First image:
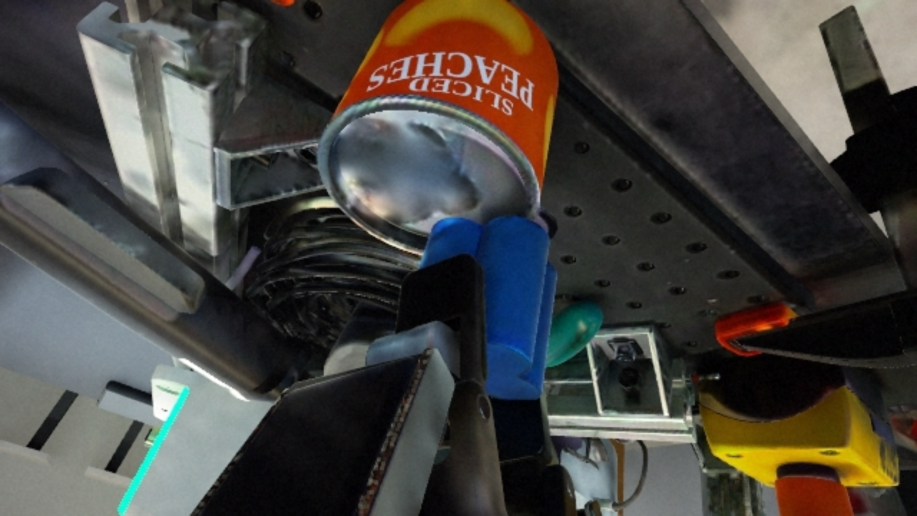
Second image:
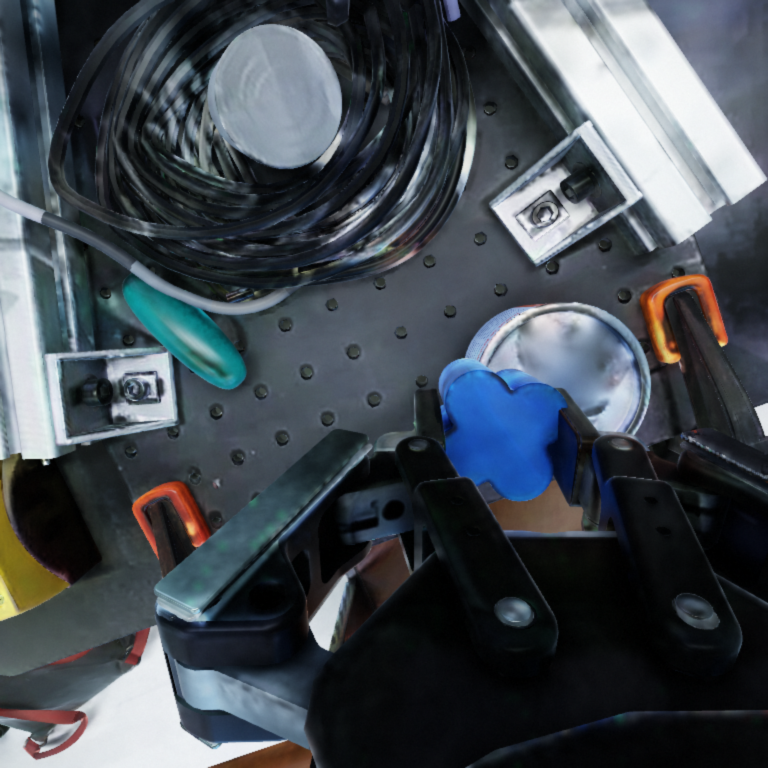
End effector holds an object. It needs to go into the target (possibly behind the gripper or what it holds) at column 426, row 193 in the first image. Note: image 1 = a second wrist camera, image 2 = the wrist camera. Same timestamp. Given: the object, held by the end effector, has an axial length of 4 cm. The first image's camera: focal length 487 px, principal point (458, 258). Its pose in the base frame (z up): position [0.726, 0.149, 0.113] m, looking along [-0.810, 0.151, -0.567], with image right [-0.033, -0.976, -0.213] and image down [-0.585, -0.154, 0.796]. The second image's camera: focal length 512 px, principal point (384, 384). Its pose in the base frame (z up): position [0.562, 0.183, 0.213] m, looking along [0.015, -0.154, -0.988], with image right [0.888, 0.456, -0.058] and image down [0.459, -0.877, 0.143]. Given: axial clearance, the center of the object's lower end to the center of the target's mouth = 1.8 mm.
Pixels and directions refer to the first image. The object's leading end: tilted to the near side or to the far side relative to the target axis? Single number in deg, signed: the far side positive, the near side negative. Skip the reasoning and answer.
0

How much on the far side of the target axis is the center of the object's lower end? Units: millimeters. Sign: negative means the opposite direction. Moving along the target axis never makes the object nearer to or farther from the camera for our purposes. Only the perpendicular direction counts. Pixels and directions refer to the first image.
17.8

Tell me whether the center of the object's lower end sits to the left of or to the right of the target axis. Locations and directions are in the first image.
Right

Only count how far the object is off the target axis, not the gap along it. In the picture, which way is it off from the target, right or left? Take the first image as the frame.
right
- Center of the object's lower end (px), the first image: (494, 254)
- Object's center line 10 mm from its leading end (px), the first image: (489, 281)
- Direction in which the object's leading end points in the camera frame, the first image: [0.22, -0.79, 0.57]
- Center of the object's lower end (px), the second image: (481, 411)
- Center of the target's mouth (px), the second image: (561, 389)
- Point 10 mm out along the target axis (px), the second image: (569, 394)
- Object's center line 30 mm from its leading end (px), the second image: (494, 429)
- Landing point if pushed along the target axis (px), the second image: (481, 410)
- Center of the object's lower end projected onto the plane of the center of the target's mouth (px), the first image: (495, 250)
